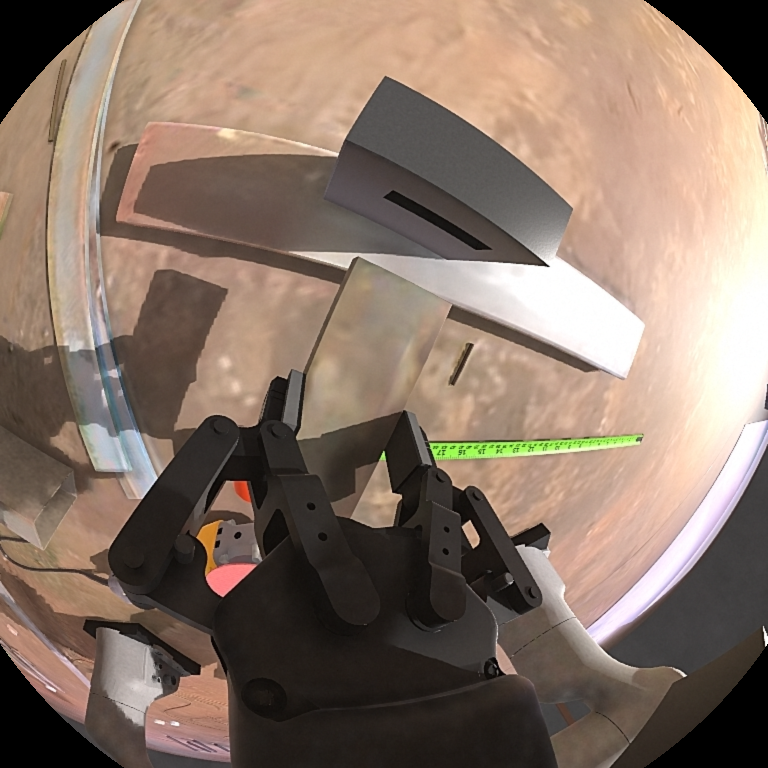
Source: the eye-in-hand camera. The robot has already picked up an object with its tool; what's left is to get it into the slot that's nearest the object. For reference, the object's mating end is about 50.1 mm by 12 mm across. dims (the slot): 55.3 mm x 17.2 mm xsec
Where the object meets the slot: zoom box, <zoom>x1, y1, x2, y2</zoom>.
<zoom>140, 140, 550, 550</zoom>
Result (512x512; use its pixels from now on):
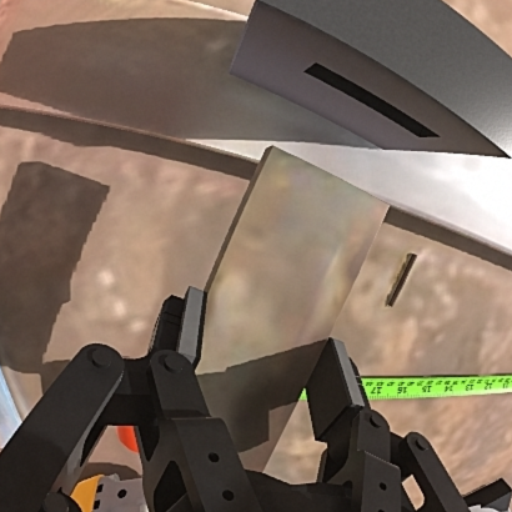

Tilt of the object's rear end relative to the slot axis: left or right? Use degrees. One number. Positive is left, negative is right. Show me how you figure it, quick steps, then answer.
Leading end at (329, 175)
50 mm back along its center line: (275, 298)
If it were straight, that would be at (274, 295)
The difference has a component of 2.1 px right
At about 2.63 px/mm, that's 2.1 / 2.63 = 0.8 mm
Its rear end leans asin(0.8 / 50) = 1° that way, so its leading end points left
Answer: -1

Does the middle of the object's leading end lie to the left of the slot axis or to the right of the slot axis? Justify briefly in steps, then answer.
Leading end at (329, 175), slot at (373, 102)
Gap along the axis ≈ 33.3 mm
Pushed straight in, it lands at (366, 98)
Its miss has a component of 8.6 px left
Scale that way ≈ 2.68 px/mm
Offset = 8.6 / 2.68 = 3.2 mm
Answer: Left

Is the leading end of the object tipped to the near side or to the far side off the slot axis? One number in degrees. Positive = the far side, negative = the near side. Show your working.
Leading end at (329, 175)
50 mm back along its center line: (275, 298)
If it were straight, that would be at (274, 295)
The difference has a component of 3.0 px to the near side
At about 0.66 px/mm, that's 3.0 / 0.66 = 4.5 mm
Its rear end leans asin(4.5 / 50) = 5° that way, so its leading end points to the far side
Answer: 5

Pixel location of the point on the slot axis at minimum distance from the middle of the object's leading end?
(337, 179)
